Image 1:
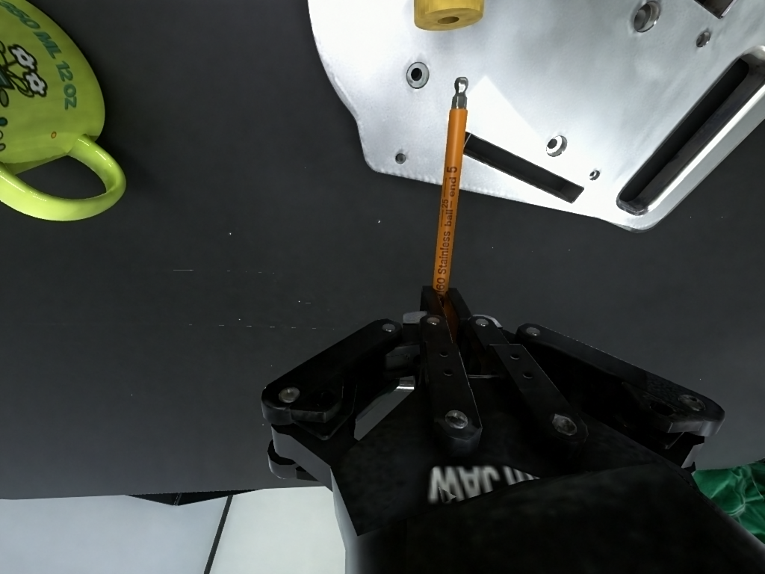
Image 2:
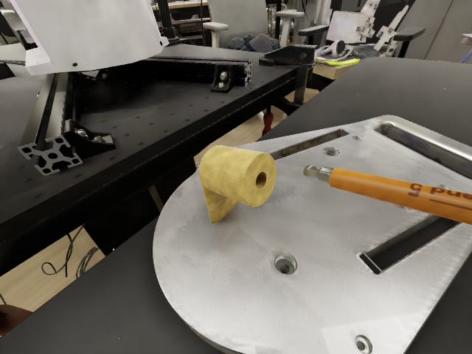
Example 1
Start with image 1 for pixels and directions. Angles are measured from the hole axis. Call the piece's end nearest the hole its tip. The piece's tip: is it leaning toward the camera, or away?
away

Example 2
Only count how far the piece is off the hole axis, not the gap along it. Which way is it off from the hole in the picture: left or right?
Right

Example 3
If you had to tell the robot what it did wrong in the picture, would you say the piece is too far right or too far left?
I'd say it's too far right.

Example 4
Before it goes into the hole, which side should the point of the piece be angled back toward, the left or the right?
It should be angled back toward the left.

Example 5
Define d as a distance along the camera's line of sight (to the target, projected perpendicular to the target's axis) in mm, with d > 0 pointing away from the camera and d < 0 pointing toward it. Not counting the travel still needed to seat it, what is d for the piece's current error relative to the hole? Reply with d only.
-6.7

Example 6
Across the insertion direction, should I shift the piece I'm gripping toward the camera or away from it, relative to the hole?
I should shift it away from the camera.

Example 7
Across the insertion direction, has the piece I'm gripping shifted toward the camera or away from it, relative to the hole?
It has shifted toward the camera.
